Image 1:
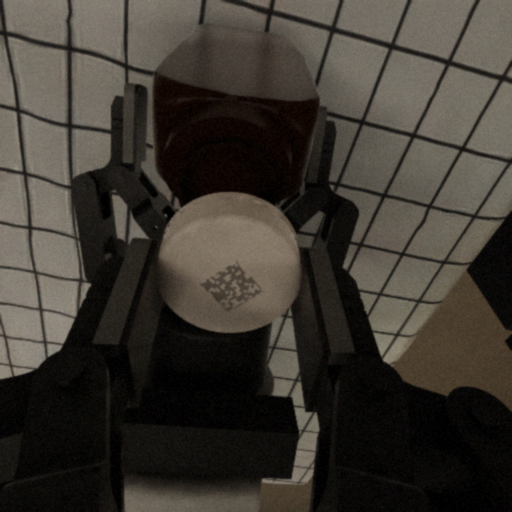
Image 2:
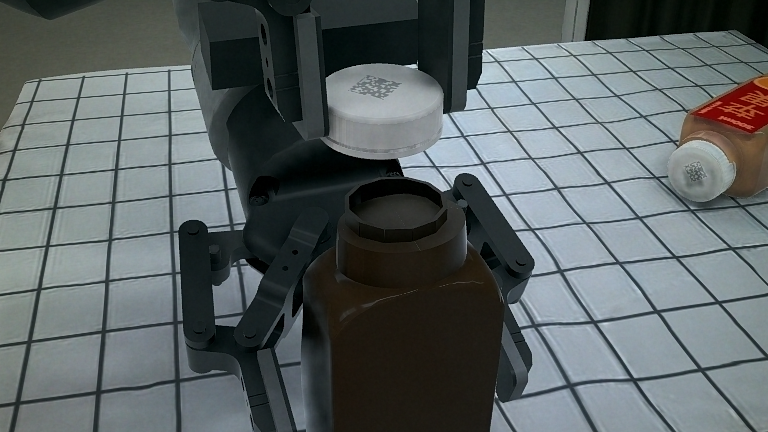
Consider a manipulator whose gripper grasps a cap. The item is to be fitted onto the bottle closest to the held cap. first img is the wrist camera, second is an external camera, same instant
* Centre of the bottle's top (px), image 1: (227, 192)
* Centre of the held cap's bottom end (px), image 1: (230, 254)
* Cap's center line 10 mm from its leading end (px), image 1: (229, 275)
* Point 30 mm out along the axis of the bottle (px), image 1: (221, 247)
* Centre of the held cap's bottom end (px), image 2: (379, 127)
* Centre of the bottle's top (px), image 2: (395, 201)
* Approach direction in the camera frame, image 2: [0.00, 0.85, 0.53]
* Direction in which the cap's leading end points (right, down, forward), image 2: [-0.01, 0.81, 0.58]
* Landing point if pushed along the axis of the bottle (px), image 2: (380, 192)
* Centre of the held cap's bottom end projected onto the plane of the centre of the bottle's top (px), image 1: (233, 211)
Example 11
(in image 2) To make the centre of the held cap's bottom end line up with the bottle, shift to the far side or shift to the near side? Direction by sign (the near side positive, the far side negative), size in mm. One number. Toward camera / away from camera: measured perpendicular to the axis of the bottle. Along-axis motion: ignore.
+5.7
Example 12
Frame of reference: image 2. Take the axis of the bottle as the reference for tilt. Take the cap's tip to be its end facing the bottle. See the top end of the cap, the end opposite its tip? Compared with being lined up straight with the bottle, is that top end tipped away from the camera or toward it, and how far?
Toward the camera, 4 degrees.
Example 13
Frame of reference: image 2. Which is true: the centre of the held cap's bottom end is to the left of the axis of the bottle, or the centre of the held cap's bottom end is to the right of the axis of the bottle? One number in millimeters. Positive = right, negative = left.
-4.8
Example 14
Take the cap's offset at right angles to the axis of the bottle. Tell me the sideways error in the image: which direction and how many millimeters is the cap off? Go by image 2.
Left, 4.8 mm
